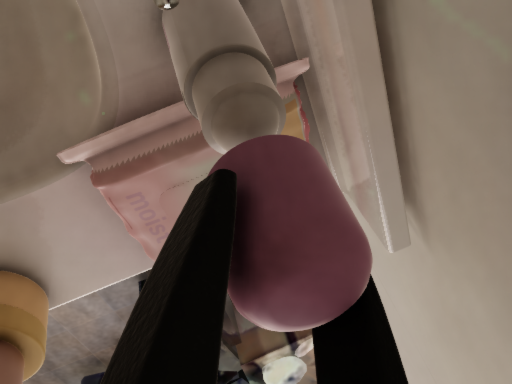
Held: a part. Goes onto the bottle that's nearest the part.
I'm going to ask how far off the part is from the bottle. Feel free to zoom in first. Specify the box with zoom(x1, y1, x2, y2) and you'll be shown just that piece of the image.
zoom(130, 90, 350, 310)
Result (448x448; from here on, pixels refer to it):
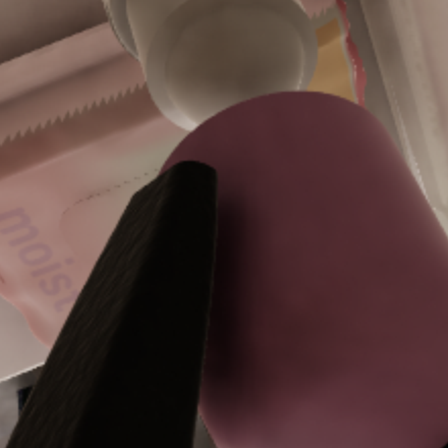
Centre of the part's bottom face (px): [276, 199]
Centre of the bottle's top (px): [248, 100]
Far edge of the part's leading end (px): [310, 282]
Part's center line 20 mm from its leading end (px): [315, 295]
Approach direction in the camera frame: [-0.23, -0.63, 0.74]
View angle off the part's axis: 42 deg
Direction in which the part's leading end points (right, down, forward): [-0.24, -0.62, 0.75]
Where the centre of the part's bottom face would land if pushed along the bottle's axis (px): [233, 89]

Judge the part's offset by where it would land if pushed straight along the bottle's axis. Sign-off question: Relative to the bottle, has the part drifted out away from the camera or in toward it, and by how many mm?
In toward the camera, 3.2 mm

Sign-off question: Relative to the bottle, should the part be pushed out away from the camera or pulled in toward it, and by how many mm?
Out away from the camera, 3.2 mm

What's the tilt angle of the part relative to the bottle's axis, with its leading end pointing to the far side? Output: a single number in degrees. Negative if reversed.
0
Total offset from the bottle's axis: 3.6 mm
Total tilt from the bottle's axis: 1 deg
